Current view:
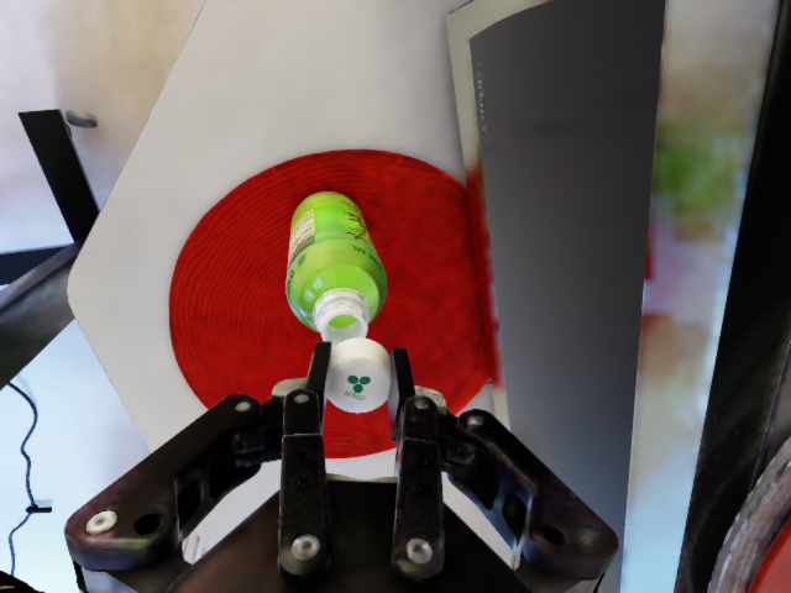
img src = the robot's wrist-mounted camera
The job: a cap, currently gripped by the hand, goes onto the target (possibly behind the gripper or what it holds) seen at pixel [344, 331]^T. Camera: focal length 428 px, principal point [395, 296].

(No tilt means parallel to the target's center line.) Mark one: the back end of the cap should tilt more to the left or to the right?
right
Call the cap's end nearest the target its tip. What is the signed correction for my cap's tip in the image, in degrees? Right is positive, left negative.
-7°
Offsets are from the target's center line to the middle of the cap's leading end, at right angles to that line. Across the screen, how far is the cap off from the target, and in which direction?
4.4 mm to the right
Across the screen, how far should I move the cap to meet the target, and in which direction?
4.4 mm to the left
